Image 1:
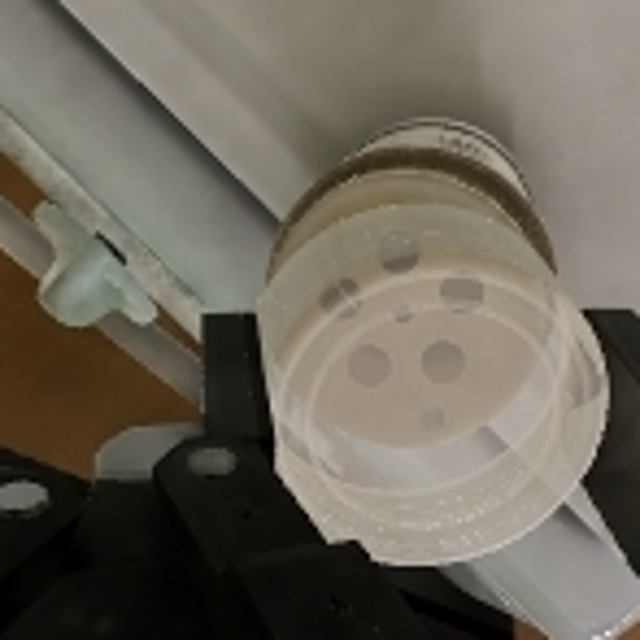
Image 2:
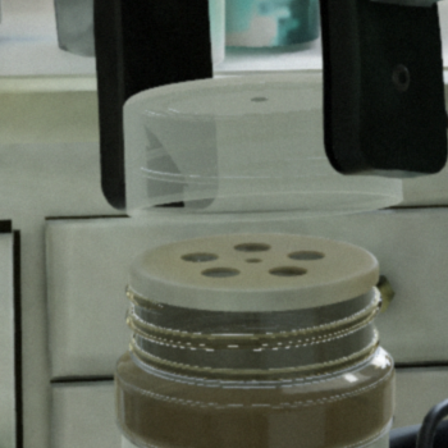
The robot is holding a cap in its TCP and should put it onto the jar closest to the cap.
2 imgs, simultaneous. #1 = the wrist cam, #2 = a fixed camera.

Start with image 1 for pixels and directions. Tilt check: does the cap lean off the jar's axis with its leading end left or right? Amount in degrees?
Left, 13°
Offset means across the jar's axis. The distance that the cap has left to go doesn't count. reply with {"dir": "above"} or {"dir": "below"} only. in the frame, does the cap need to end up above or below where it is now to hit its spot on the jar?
{"dir": "above"}
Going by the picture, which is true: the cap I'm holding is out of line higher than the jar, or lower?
lower
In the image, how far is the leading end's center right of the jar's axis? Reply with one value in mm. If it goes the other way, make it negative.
1
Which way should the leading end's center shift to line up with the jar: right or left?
Left
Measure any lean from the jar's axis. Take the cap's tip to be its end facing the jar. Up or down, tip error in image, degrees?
Up 12°
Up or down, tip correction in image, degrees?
Down 12°
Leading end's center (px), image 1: (407, 357)
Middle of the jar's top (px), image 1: (402, 315)
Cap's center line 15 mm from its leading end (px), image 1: (428, 409)
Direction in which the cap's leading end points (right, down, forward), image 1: [-0.04, -0.42, 0.91]
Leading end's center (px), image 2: (264, 208)
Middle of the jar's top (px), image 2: (253, 259)
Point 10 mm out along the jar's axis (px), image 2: (252, 197)
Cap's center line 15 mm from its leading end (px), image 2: (260, 114)
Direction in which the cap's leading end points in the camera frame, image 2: [0.05, 0.98, -0.17]
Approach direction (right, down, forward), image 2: [0.01, 0.99, 0.14]
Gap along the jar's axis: 7 mm
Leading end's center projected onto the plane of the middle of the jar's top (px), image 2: (265, 253)
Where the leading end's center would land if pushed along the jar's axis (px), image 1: (409, 344)
